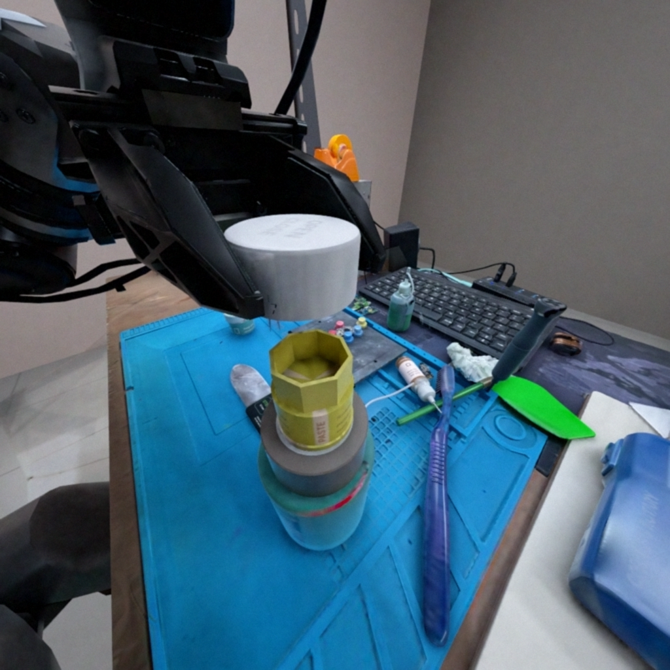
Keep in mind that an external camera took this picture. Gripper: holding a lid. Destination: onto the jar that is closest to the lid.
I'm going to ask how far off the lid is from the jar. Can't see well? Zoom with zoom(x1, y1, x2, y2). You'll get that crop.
zoom(180, 170, 470, 460)
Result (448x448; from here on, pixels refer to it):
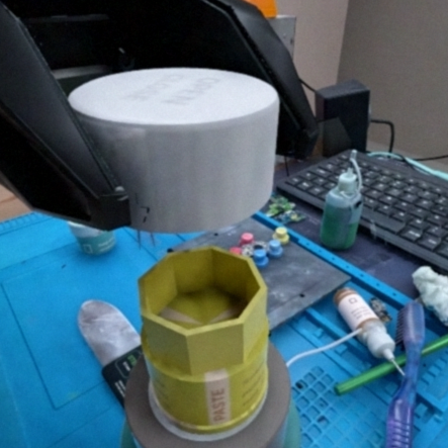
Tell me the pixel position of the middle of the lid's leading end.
(184, 183)
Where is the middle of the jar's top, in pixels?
(201, 283)
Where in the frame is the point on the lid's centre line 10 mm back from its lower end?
(180, 133)
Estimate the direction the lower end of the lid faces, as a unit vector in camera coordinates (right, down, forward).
[-0.02, 0.78, 0.63]
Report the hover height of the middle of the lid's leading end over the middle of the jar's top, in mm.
23.7
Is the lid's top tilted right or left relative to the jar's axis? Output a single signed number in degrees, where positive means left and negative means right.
-1
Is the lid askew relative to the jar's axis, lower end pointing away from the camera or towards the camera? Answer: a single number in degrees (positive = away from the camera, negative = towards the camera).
2
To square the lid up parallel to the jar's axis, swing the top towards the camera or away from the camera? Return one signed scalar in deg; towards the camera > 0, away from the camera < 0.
-2
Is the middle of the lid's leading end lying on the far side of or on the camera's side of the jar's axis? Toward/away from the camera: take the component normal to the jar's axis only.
far side
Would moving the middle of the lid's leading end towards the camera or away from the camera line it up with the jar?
towards
